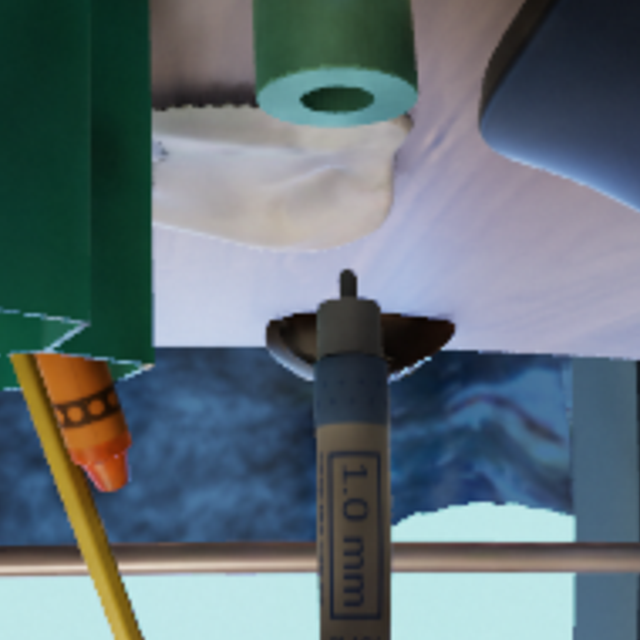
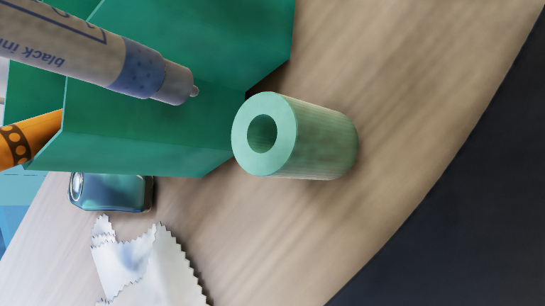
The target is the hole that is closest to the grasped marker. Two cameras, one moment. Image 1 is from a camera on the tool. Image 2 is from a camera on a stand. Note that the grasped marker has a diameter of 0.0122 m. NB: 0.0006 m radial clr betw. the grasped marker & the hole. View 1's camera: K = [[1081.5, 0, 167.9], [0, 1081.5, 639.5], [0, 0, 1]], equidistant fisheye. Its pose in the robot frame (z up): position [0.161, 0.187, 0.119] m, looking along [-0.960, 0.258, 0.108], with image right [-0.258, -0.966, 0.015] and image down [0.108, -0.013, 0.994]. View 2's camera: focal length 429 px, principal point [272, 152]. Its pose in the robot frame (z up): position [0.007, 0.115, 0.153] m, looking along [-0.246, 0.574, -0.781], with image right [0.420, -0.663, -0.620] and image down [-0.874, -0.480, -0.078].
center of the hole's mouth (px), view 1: [337, 99]
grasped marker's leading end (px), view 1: [347, 269]
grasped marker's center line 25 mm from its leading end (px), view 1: [351, 416]
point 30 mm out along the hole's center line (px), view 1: [344, 257]
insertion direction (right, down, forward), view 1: [-0.02, -0.99, -0.11]
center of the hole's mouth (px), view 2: [261, 133]
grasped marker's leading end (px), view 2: [197, 92]
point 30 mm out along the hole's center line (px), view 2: [194, 121]
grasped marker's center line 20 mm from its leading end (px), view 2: [135, 70]
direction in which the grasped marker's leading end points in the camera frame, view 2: [0.57, 0.15, 0.81]
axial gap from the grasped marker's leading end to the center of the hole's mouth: 34 mm
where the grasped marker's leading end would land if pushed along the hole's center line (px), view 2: [274, 111]
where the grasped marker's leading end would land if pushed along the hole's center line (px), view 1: [338, 80]
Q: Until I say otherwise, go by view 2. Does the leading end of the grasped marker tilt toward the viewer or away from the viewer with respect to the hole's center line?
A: away
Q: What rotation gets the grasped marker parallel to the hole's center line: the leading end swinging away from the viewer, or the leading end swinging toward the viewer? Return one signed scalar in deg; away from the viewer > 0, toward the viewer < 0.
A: -2
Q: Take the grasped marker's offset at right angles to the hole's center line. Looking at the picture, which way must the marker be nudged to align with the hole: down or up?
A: Down
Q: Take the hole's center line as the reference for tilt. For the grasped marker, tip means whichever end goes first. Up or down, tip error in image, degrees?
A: Down 4°
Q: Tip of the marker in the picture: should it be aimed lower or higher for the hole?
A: higher
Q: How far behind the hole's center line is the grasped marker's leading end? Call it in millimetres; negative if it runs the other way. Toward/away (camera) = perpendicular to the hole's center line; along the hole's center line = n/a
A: -4
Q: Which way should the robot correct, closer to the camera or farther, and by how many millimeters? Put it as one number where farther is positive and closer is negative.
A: +4 mm
